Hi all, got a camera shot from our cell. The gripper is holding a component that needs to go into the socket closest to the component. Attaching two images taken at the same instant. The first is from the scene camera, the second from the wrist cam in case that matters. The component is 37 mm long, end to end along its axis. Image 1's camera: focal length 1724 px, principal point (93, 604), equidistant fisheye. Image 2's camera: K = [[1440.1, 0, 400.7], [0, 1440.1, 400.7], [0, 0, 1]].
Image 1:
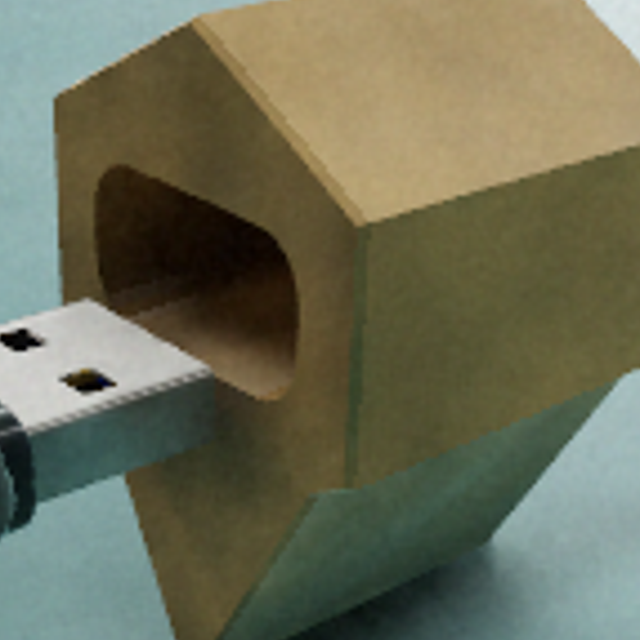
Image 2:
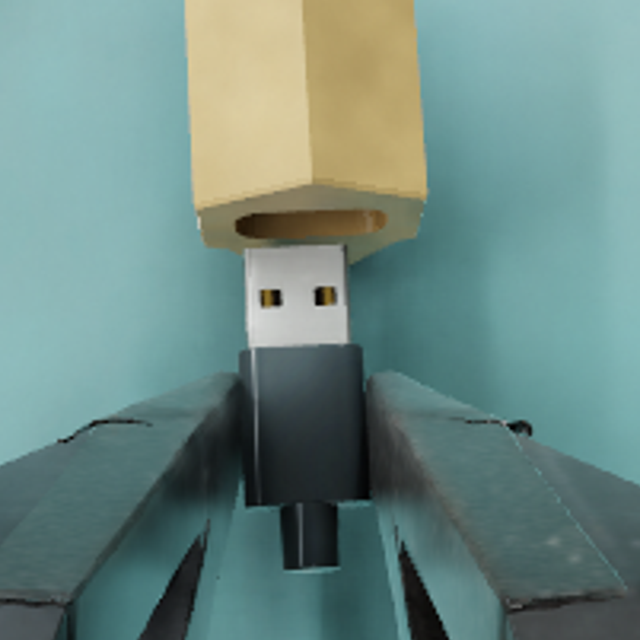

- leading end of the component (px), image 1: (145, 368)
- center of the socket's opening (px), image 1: (190, 280)
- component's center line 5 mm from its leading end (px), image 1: (70, 392)
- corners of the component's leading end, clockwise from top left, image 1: (81, 295), (215, 370), (213, 445), (83, 366)
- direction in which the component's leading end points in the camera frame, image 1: [0.82, -0.33, 0.47]
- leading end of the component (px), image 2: (295, 252)
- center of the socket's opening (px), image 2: (311, 224)
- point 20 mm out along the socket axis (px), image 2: (321, 398)
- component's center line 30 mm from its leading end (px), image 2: (308, 508)
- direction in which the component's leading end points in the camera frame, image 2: [-0.06, -0.98, 0.19]
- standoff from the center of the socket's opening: 1.6 mm
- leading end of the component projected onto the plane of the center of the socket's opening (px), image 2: (294, 239)
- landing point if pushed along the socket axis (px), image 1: (168, 359)
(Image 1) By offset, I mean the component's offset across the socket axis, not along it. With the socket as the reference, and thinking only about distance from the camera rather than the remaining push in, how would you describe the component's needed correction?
Closer to the camera
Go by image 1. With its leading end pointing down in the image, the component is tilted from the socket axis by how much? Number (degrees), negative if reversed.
+1
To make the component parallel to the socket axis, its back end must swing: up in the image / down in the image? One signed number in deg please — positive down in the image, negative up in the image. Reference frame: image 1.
+1
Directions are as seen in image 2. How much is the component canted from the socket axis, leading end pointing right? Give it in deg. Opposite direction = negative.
0
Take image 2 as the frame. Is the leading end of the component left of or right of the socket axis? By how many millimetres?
left, 2.0 mm
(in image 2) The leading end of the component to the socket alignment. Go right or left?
right
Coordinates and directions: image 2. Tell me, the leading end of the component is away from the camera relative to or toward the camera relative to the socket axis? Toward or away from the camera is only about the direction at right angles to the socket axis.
away
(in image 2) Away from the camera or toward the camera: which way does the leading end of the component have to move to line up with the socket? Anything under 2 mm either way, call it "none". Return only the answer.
toward
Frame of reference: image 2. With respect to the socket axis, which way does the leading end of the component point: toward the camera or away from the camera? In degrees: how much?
away, 1°
